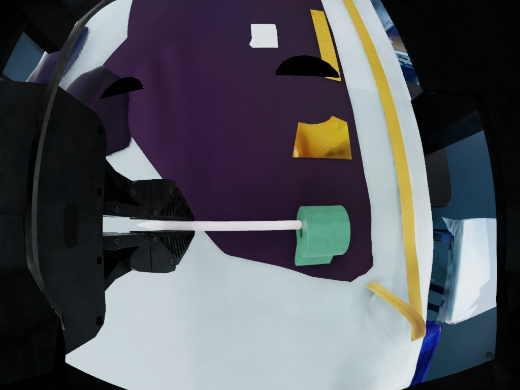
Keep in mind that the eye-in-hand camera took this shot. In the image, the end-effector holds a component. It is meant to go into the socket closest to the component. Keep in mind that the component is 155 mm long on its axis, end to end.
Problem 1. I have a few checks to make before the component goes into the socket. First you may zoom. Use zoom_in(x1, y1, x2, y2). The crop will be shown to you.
zoom_in(240, 160, 340, 260)
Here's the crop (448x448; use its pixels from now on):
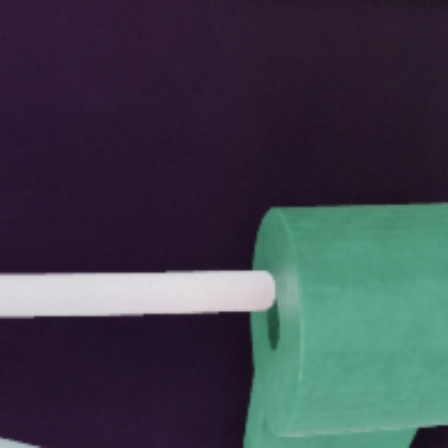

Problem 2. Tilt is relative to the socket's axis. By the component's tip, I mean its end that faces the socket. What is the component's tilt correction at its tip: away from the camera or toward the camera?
The tip needs 9° toward the camera.

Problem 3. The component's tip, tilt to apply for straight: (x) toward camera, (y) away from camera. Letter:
x

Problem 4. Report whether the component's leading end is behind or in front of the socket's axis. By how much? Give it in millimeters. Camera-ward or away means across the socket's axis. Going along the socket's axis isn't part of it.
Hard to tell from this view: somewhere between 9.0 mm in front and 1.0 mm behind. A closer look or another angle would help.

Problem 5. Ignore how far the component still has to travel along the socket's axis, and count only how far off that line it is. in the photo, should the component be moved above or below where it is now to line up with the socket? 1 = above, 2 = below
2

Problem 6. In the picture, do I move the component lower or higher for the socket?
Move it lower in the picture.

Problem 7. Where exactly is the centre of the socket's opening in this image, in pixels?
(273, 322)

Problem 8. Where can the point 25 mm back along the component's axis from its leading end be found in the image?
(158, 293)

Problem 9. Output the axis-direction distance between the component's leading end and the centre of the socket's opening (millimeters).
1.0

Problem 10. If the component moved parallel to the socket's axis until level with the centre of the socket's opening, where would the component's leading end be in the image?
(274, 289)

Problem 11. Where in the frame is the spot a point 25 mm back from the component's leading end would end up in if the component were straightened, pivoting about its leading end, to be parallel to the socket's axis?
(154, 293)
